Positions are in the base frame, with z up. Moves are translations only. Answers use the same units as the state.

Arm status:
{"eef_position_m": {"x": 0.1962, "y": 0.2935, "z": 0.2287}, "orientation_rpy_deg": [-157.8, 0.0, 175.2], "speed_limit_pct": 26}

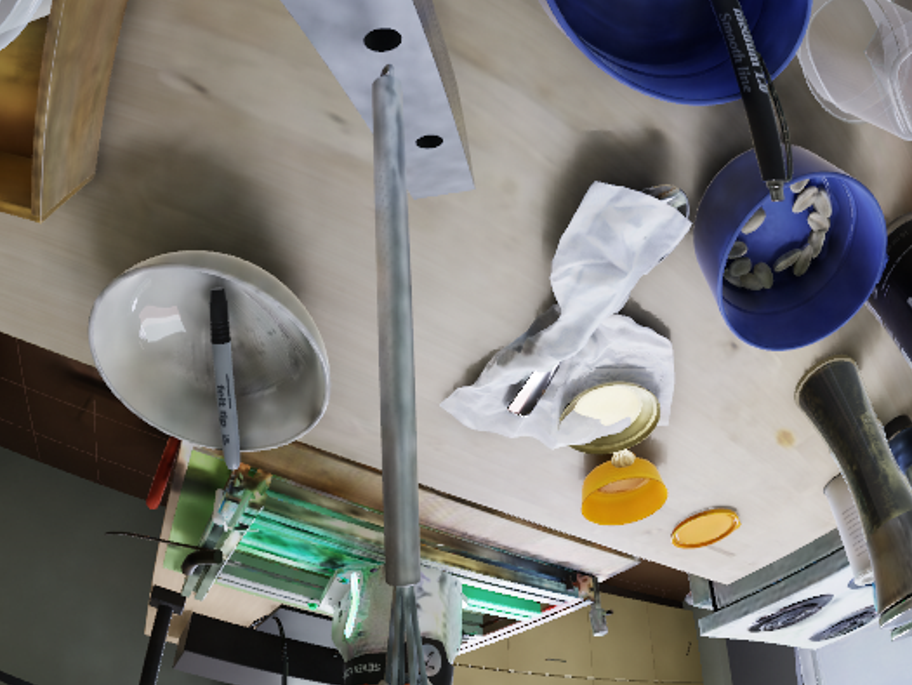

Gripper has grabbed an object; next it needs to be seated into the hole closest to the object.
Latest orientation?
[-157.8, 0.0, 175.2]

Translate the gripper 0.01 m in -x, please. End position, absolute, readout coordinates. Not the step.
{"x": 0.1862, "y": 0.2935, "z": 0.2287}
